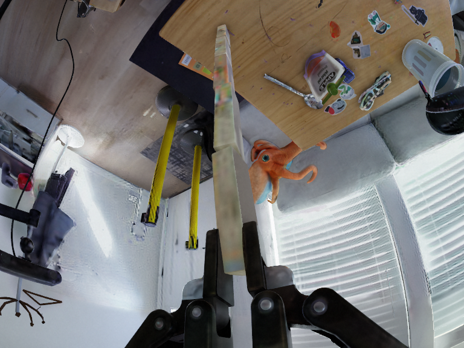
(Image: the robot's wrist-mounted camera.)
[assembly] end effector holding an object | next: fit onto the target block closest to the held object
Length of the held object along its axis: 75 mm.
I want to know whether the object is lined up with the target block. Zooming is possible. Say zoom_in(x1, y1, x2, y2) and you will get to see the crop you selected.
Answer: zoom_in(120, 90, 310, 280)
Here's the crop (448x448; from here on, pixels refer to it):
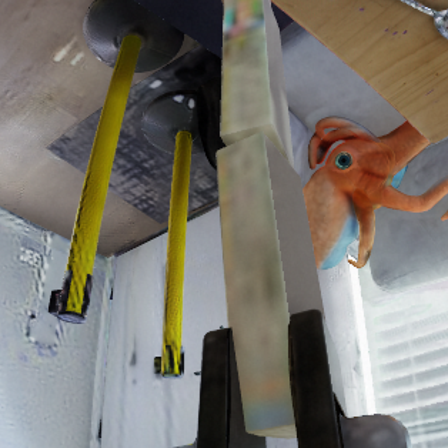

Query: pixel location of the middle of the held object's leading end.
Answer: (259, 163)

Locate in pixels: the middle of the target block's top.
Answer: (259, 157)

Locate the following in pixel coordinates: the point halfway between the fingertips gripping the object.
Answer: (272, 345)

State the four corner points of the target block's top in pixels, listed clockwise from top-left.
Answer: (218, 136), (272, 122), (295, 176), (248, 186)

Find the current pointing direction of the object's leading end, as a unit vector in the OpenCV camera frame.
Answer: [-0.10, -0.82, 0.57]

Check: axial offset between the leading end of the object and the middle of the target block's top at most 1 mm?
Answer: Yes

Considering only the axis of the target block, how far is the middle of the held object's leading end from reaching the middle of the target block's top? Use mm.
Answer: 0.9 mm

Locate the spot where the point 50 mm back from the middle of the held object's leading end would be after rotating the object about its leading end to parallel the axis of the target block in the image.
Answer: (268, 329)

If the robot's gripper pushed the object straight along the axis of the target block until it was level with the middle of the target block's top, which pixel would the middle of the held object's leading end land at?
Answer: (259, 161)

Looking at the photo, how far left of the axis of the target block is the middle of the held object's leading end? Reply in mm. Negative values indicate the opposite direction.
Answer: 0.0

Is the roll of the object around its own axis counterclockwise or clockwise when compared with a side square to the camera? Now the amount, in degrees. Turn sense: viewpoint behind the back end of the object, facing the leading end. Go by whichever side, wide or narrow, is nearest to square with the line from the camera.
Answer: Counterclockwise, 24 degrees

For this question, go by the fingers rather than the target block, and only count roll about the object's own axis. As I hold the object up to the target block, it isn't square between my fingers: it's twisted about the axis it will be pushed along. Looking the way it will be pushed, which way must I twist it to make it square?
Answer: Clockwise

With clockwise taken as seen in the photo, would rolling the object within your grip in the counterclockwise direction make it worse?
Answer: Yes

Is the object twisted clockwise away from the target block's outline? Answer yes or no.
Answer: No

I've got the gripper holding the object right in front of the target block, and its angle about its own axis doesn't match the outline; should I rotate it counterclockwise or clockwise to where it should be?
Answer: Rotate it 10° clockwise.

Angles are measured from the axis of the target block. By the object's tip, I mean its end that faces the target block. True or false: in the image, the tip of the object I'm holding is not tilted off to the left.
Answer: False
